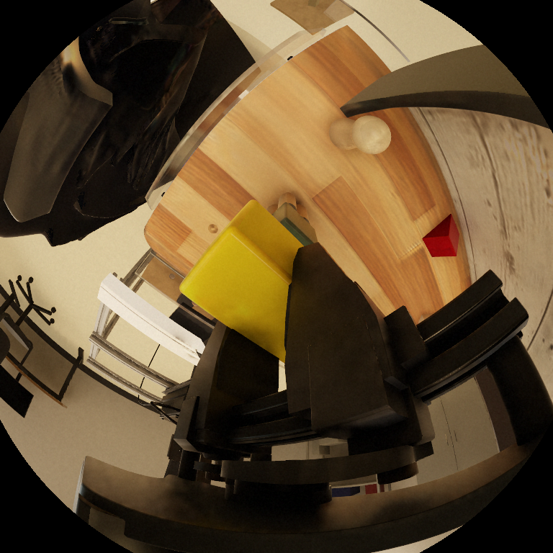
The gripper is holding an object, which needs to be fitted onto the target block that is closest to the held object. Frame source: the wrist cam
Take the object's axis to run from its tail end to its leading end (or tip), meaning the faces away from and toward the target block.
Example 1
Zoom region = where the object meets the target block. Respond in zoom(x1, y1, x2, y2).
zoom(160, 160, 420, 420)
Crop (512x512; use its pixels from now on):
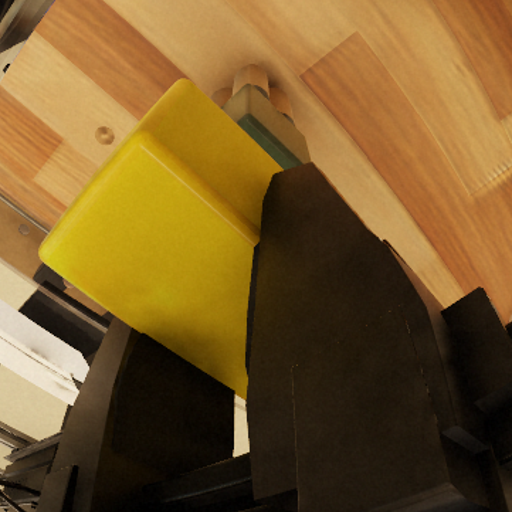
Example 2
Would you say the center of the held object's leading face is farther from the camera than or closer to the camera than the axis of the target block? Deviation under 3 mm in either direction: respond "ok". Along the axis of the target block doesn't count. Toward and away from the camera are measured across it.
closer
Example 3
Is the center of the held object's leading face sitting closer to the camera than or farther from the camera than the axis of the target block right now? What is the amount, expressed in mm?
closer, 8.7 mm
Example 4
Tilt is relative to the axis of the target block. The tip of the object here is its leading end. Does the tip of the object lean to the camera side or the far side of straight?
It leans to the far side, by 3°.
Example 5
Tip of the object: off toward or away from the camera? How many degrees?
Away, 3°
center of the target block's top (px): [247, 180]
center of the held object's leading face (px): [247, 224]
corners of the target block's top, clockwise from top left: [175, 180], [248, 112], [318, 180], [245, 236]
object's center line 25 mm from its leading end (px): [237, 310]
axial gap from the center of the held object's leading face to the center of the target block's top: 32.4 mm
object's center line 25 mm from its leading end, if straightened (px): [245, 316]
